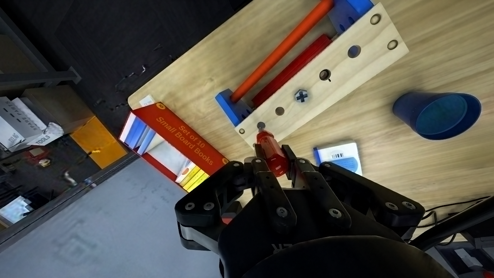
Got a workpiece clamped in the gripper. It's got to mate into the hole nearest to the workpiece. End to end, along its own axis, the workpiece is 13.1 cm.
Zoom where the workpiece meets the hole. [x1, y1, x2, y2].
[210, 80, 310, 180]
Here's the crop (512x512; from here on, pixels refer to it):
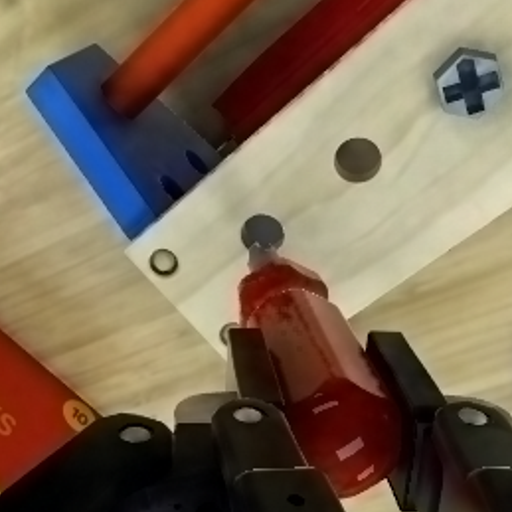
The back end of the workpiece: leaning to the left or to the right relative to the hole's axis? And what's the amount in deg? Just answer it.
right, 12 degrees
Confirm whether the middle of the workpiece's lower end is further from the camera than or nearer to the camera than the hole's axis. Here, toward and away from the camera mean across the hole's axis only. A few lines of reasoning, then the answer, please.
Leading end at (257, 247), hole at (262, 235)
Gap along the axis ≈ 5.7 mm
Pushed straight in, it lands at (260, 241)
Its miss has a component of 6.9 px further from the camera
Scale that way ≈ 2.71 px/mm
Offset = 6.9 / 2.71 = 2.5 mm
Answer: further
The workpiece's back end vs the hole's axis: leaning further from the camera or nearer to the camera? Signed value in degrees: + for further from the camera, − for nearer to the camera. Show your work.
Leading end at (257, 247)
50 mm back along its center line: (278, 297)
If it were straight, that would be at (233, 314)
The difference has a component of 28.3 px nearer to the camera
At about 3.18 px/mm, that's 28.3 / 3.18 = 8.9 mm
Its back end leans asin(8.9 / 50) = 10° that way, so its leading end points further from the camera
Answer: -10
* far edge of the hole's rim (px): (255, 253)
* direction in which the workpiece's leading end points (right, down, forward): [-0.03, -0.34, 0.94]
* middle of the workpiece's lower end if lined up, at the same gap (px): (260, 241)
